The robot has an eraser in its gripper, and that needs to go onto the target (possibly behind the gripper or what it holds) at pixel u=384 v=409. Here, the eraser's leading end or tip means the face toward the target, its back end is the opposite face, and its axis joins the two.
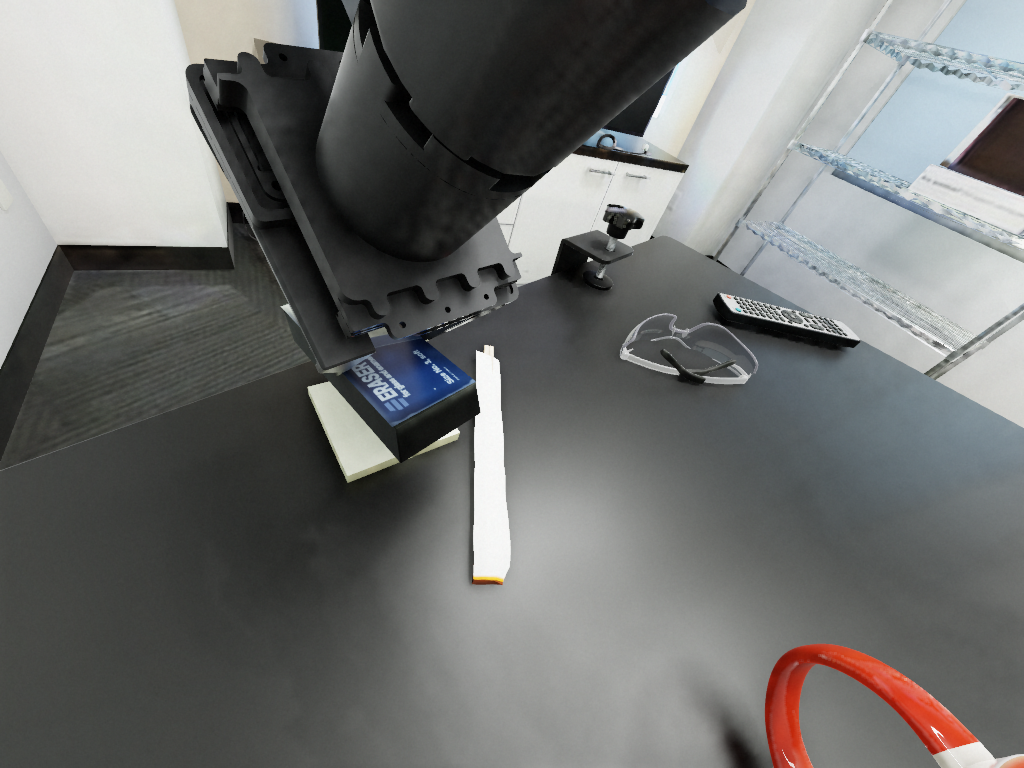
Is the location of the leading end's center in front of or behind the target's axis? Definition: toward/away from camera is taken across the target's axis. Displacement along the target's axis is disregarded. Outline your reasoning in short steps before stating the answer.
Leading end at [381, 375], target at [384, 409]
Gap along the axis ≈ 38.9 mm
Pushed straight on, it lands at [382, 415]
Its miss has a component of 5.3 px toward the viewer
Scale that way ≈ 1.11 px/mm
Offset = 5.3 / 1.11 = 4.8 mm
Answer: In front
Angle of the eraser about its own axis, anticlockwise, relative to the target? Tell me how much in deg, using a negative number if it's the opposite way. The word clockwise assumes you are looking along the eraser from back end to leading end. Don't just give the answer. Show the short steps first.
Across its leading end, its midline runs from [340, 394] to [418, 358]
Matched to the target, that would run from [337, 390] to [422, 361]
So it's rolled about 9° anticlockwise
Answer: 9
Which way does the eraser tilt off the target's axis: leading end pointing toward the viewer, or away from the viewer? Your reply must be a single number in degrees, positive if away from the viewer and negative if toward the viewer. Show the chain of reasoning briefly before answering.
If it were straight, the eraser would be seen about 45° from end-on
It's seen about 49° from end-on
Its back end leans 49 - 45 = 4° away from the viewer, so its leading end points toward the viewer
Answer: -4
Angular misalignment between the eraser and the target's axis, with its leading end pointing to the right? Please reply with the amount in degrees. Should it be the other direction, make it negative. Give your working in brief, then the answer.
Leading end at [381, 375]
20 mm back along its center line: [377, 349]
If it were straight, that would be at [381, 351]
The difference has a component of 4.6 px to the left
At about 1.81 px/mm, that's 4.6 / 1.81 = 2.5 mm
Its back end leans asin(2.5 / 20) = 7° that way, so its leading end points to the right
Answer: 7
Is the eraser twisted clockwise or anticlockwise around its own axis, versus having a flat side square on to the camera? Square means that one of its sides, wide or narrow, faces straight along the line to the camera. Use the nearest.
Anticlockwise
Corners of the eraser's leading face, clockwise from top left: [294, 341], [369, 315], [482, 414], [400, 464]
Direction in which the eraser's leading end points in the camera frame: [-0.10, 0.73, 0.68]
